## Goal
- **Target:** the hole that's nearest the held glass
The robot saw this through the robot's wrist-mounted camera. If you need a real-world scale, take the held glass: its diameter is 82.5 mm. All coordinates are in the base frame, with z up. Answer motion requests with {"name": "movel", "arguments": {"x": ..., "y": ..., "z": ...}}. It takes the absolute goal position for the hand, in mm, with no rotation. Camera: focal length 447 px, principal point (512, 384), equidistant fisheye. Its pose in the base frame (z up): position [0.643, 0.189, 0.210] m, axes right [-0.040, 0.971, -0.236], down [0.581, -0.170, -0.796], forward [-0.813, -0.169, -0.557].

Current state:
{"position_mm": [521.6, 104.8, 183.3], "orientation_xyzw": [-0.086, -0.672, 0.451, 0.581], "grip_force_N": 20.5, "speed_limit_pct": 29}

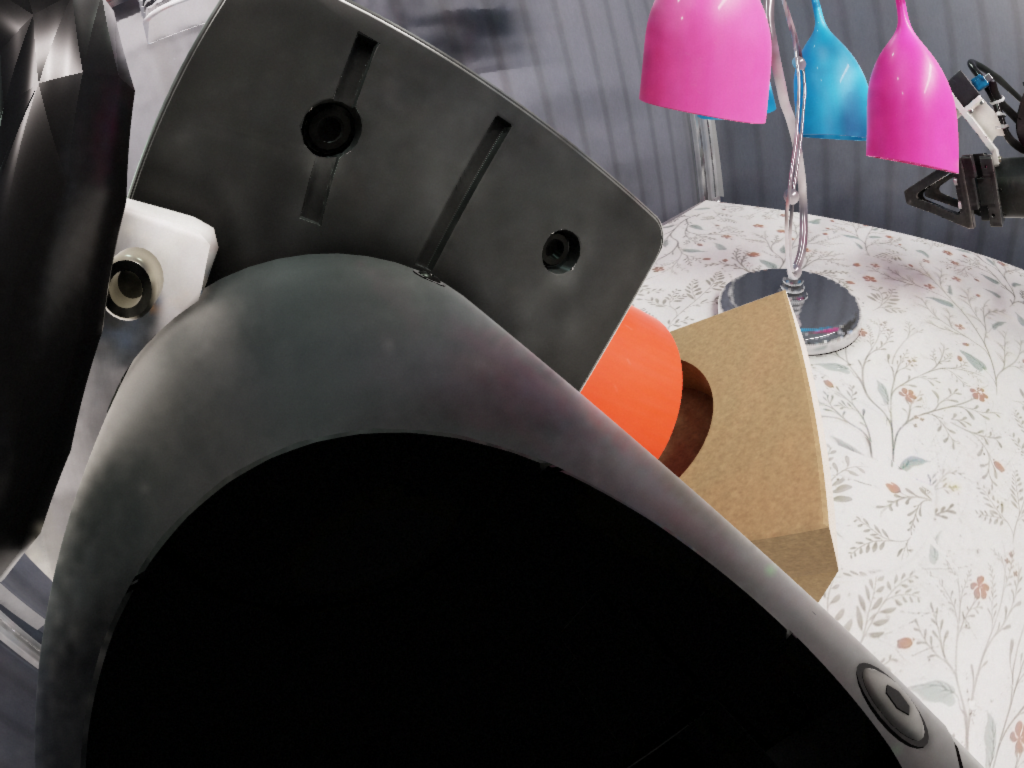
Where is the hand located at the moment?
[521.6, 104.8, 183.3]

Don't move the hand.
{"name": "movel", "arguments": {"x": 521.6, "y": 104.8, "z": 183.3}}
